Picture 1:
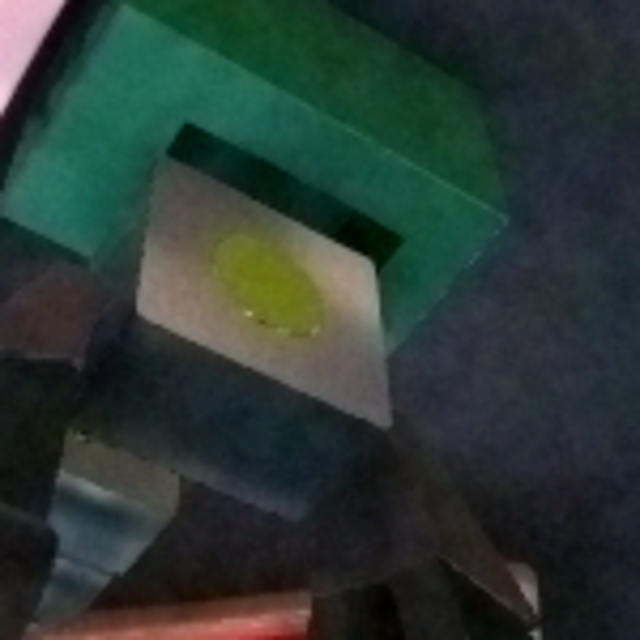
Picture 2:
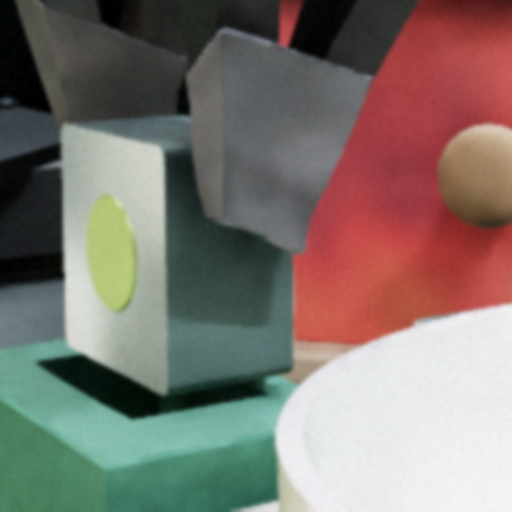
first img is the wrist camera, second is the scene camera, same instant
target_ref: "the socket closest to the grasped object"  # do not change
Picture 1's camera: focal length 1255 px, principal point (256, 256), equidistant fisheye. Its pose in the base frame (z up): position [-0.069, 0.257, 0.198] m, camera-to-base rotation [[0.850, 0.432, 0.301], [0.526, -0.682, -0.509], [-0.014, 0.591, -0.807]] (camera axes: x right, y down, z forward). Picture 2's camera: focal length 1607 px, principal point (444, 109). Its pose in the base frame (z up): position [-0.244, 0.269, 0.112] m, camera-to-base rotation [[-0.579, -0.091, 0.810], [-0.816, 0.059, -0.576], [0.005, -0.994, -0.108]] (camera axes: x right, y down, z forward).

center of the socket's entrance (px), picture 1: (259, 234)
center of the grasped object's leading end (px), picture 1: (232, 257)
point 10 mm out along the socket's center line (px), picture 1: (258, 274)
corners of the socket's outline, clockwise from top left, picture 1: (187, 119), (408, 237), (323, 336), (111, 231)
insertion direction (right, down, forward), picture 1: [0.01, -0.59, 0.81]
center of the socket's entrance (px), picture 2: (146, 377)
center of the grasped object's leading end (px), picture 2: (176, 360)
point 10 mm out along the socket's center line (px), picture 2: (145, 316)
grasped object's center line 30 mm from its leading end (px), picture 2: (173, 174)
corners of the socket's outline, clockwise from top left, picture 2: (30, 362), (160, 341), (270, 394), (129, 420)
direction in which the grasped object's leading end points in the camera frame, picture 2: [0.00, 0.99, 0.11]
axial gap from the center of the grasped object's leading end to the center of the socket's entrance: 2.7 mm
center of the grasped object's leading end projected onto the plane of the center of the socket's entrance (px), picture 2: (176, 376)
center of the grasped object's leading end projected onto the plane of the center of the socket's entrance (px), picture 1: (233, 247)
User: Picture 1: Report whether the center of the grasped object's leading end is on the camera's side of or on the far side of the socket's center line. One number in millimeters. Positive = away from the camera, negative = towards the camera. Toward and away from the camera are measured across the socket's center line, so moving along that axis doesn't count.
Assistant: 2.6
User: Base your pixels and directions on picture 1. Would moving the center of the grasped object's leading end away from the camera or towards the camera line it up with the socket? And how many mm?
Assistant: towards, 2.6 mm
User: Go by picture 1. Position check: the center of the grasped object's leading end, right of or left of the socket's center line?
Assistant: left
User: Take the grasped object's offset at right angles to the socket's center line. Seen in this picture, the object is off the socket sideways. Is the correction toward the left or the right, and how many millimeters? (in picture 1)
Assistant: Toward the right, 4.0 mm
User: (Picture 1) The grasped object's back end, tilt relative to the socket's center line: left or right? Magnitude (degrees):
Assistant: right, 0.2°
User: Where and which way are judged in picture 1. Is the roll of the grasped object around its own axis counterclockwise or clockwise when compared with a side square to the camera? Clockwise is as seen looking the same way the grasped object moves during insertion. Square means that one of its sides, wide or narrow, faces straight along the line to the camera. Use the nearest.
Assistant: clockwise
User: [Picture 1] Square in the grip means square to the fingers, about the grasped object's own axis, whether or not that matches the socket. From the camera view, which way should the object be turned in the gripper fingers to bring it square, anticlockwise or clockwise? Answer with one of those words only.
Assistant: clockwise
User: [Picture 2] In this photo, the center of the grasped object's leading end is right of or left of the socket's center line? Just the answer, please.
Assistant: right
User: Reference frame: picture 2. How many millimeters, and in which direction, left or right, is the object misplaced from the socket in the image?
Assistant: 4.7 mm, right
